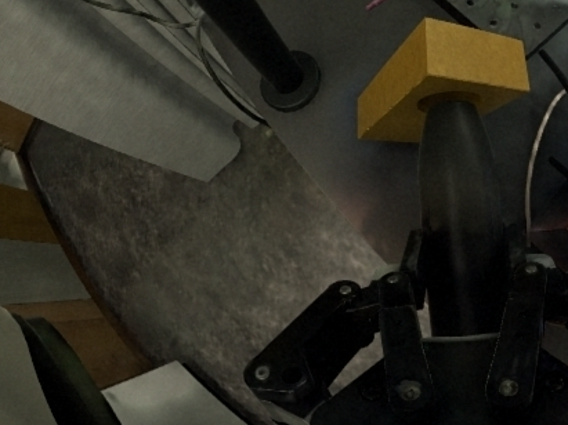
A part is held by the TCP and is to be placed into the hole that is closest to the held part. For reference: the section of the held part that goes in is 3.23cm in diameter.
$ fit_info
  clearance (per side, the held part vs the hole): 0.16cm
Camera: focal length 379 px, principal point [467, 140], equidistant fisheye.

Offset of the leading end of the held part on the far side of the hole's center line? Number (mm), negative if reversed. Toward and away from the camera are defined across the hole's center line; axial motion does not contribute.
-2

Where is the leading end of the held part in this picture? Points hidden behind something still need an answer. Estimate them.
[451, 107]

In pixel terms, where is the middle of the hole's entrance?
[450, 103]

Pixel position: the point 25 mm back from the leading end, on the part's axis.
[455, 155]

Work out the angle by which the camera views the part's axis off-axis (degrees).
72 degrees

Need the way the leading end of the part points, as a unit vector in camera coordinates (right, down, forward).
[-0.09, -0.97, 0.22]

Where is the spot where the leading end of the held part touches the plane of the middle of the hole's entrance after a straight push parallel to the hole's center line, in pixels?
[451, 102]

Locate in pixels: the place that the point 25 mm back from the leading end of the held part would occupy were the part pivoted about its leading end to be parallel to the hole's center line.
[455, 155]

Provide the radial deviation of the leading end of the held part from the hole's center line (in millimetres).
3 mm

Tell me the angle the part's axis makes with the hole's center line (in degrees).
1 degree
